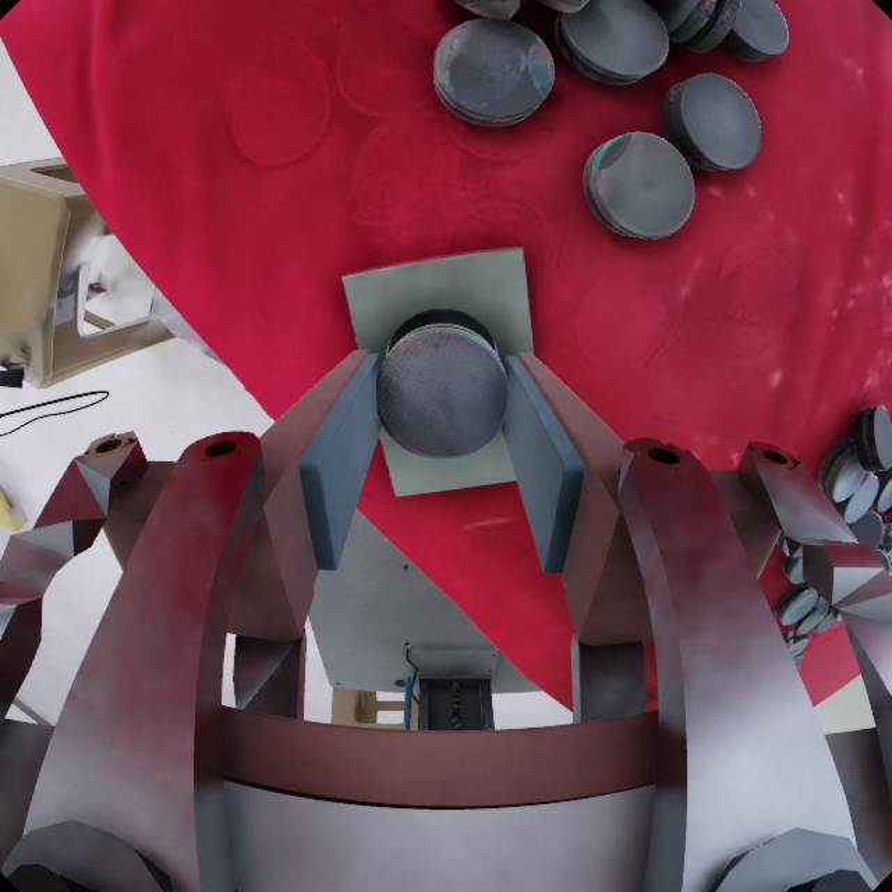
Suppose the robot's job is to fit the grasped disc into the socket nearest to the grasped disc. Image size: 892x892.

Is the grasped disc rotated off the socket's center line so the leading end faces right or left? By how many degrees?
1° right
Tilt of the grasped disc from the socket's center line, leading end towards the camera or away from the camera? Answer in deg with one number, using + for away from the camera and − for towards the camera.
6
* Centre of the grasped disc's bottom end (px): x=442, y=384
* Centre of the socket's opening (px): x=442, y=364
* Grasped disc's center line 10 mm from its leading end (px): x=442, y=394
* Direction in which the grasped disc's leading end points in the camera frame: [-0.01, -0.40, 0.91]
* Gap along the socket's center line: 14.7 mm
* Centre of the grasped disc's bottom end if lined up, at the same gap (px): x=442, y=381
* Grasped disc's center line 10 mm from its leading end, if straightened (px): x=442, y=398
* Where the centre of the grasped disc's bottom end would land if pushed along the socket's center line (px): x=442, y=366
